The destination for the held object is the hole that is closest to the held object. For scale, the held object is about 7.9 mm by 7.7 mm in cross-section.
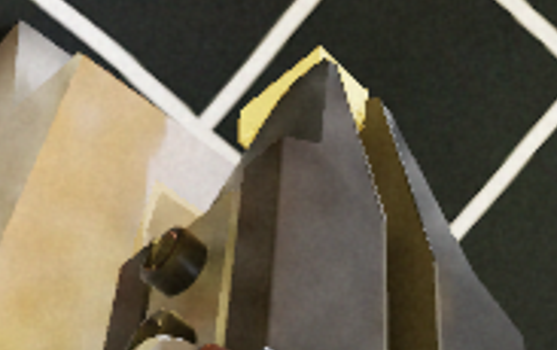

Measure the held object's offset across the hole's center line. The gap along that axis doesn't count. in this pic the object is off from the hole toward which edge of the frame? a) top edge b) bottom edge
a
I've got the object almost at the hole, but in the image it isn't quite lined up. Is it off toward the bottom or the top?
top
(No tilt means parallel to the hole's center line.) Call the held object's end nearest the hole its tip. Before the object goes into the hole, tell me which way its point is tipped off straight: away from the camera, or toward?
Toward
